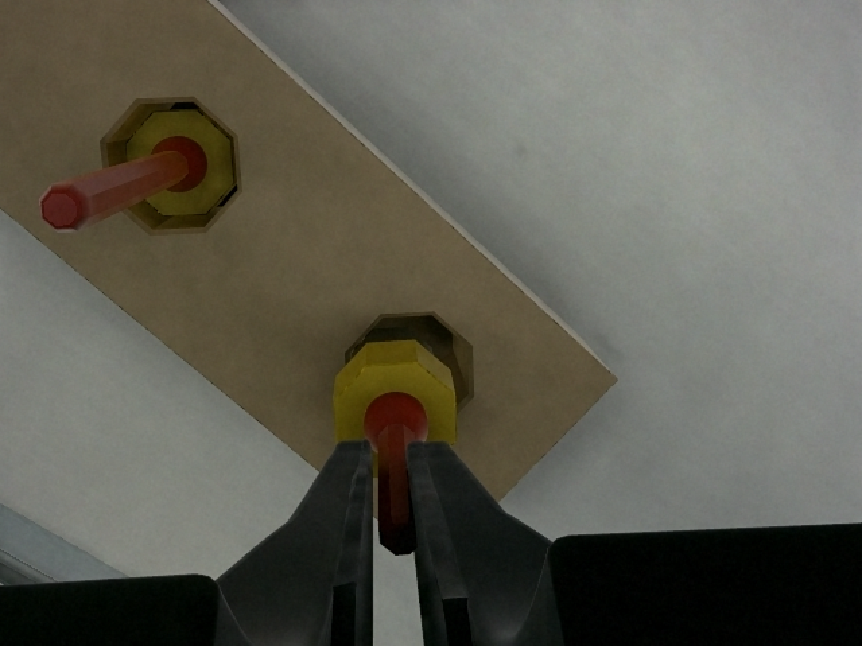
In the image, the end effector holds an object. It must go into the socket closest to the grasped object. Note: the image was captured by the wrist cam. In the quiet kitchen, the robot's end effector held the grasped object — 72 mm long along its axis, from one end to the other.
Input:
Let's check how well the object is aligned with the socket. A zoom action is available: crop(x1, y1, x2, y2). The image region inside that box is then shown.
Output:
crop(290, 280, 540, 530)
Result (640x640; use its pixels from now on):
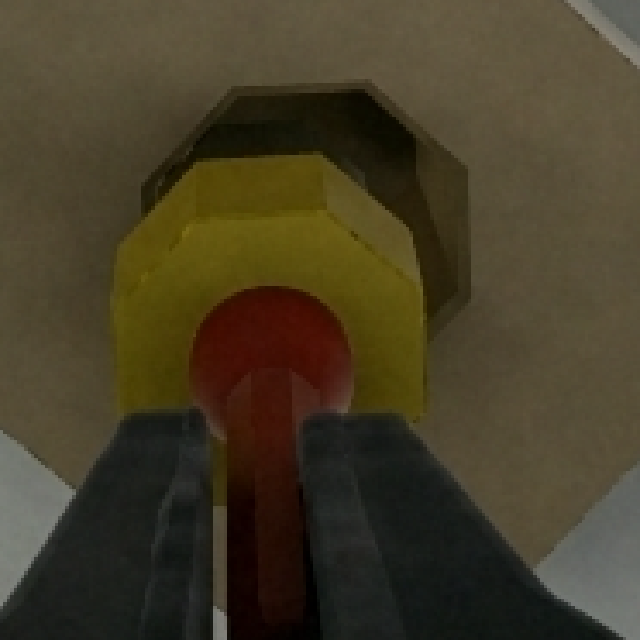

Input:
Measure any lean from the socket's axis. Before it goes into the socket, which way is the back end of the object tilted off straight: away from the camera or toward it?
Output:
The back end is tilted 3° away from the camera.

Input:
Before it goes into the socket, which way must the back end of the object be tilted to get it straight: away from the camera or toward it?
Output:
The back end must be tilted 3° toward the camera.

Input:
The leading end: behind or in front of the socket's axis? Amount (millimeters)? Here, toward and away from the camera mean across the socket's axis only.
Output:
3.1 mm in front

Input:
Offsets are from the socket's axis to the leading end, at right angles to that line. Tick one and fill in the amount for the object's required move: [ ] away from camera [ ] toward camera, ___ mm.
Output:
Away from camera, 3.1 mm

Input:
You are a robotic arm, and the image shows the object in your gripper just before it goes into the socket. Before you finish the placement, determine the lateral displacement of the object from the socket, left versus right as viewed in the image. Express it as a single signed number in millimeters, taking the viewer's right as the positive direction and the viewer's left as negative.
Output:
-3.2 mm

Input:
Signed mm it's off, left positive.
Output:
3.2 mm
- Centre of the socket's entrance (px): [308, 242]
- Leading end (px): [263, 218]
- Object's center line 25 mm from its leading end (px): [269, 334]
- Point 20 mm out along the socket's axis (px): [321, 318]
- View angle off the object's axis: 19°
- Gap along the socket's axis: 2.3 mm
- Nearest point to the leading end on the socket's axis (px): [309, 250]
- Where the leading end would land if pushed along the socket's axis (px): [262, 211]
